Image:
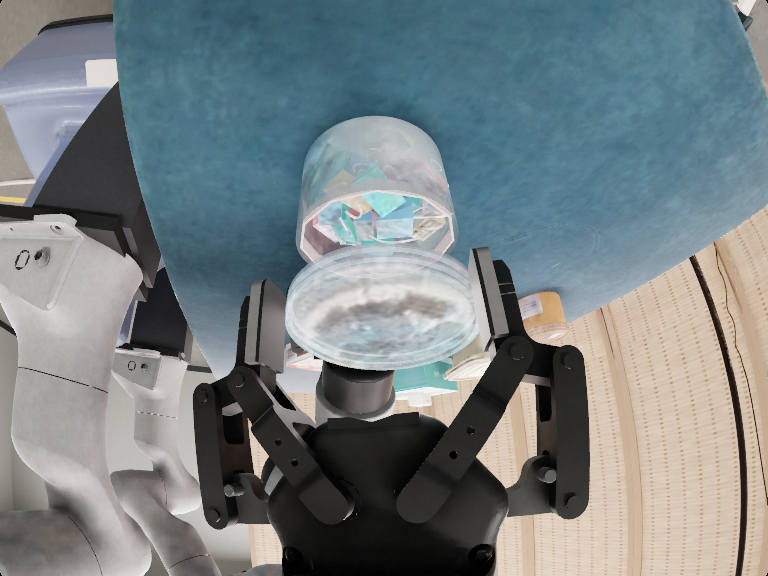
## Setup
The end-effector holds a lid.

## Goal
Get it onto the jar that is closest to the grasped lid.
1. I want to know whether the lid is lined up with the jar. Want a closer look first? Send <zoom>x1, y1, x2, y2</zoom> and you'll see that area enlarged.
<zoom>210, 130, 520, 440</zoom>
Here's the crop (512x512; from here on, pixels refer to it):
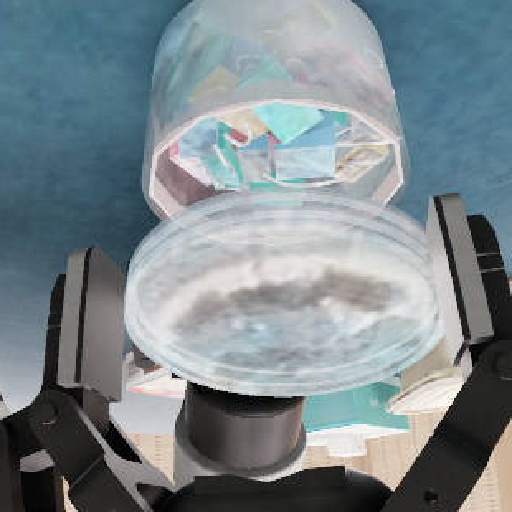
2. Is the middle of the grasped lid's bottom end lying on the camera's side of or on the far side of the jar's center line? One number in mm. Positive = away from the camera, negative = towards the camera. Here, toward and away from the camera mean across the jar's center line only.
-4.2
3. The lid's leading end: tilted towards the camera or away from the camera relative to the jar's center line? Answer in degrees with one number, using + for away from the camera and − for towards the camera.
12
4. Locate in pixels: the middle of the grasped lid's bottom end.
[288, 298]
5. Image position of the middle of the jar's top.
[276, 186]
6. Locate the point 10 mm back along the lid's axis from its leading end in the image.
[288, 326]
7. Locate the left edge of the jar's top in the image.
[151, 196]
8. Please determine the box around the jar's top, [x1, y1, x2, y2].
[149, 101, 403, 245]
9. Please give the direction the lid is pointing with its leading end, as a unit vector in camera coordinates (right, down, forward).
[-0.02, -0.80, 0.60]
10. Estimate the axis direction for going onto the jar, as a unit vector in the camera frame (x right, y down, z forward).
[-0.06, -0.90, 0.43]
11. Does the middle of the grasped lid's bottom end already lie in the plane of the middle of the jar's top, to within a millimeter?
No
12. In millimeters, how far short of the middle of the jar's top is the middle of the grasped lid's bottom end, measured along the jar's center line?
45.2 mm
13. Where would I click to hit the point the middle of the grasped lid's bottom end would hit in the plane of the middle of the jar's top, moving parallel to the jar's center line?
[279, 180]
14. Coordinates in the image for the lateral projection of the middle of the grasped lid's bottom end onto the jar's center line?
[284, 303]
